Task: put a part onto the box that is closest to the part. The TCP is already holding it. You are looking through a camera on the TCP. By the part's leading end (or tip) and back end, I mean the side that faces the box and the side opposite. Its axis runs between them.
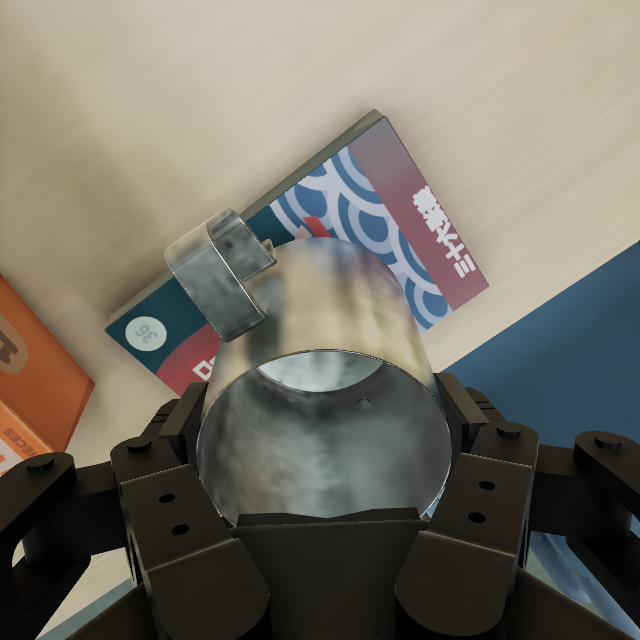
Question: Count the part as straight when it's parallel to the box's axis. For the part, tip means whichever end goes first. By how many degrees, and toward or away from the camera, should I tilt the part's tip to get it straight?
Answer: 6 degrees, toward the camera.
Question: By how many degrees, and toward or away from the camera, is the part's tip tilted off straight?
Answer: 6 degrees, away from the camera.
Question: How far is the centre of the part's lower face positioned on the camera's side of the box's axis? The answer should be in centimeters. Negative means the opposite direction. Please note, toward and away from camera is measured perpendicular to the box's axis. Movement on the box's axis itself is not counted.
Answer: 0.65
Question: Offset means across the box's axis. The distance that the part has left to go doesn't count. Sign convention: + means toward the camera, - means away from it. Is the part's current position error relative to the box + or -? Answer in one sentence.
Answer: The error is +.
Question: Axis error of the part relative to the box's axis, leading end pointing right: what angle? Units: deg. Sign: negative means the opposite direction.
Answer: 9
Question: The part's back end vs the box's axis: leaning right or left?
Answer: left
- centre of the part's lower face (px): (319, 321)
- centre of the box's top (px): (308, 307)
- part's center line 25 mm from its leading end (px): (320, 352)
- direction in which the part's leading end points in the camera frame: [-0.02, -0.42, 0.91]
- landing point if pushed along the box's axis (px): (307, 293)
